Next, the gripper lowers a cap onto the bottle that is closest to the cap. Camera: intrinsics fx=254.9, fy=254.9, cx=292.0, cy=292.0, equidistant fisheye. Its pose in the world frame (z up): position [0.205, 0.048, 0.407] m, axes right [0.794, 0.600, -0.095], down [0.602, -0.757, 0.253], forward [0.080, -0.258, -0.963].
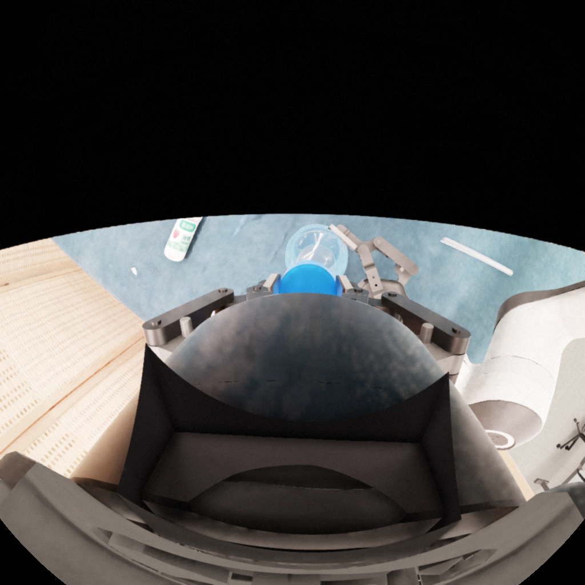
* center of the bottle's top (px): (316, 265)
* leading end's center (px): (308, 287)
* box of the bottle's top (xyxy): [295, 245, 336, 285]
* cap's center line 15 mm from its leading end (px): (307, 292)
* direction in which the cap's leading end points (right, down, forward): [0.07, -0.25, 0.97]
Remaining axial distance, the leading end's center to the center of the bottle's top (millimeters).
Hard to tell from nearly end-on: roughly 10 to 33 mm. A side view would settle it.
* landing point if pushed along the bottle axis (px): (309, 280)
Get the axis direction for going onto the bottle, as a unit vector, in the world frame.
[0.00, 0.00, -1.00]
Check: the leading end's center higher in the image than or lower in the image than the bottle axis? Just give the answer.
lower
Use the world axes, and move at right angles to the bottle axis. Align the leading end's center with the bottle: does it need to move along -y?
no
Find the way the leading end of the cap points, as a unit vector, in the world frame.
[-0.02, -0.02, -1.00]
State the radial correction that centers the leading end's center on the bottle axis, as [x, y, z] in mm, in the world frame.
[-3.2, 13.3, 0.0]
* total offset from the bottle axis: 14 mm
